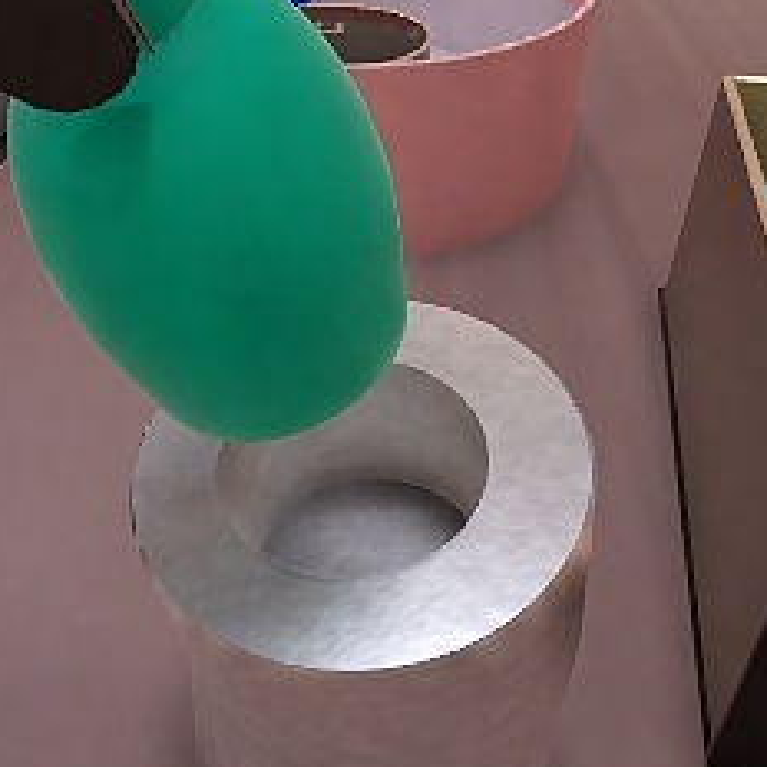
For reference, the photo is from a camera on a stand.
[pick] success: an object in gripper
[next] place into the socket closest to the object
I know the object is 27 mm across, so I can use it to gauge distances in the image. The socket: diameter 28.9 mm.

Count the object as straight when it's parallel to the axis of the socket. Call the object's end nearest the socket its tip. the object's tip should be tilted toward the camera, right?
no

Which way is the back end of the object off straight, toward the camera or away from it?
Away from the camera, by 1.5°.

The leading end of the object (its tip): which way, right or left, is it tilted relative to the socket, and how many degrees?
Right, 8.9°

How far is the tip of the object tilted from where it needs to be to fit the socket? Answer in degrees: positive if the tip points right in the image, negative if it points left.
+8.9°

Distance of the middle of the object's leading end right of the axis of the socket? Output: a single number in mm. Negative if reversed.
-4.0

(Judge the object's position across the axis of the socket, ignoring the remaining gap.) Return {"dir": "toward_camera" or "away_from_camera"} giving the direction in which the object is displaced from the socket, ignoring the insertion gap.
{"dir": "toward_camera"}

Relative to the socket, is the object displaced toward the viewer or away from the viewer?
Toward the viewer
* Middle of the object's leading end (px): (278, 343)
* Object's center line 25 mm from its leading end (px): (165, 118)
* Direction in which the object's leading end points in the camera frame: [0.42, 0.61, 0.67]
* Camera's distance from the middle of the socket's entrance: 11.1 cm
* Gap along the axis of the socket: 24.3 mm
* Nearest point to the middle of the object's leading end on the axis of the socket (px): (315, 302)
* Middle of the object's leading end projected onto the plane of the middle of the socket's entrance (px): (317, 496)
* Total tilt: 9.1 degrees
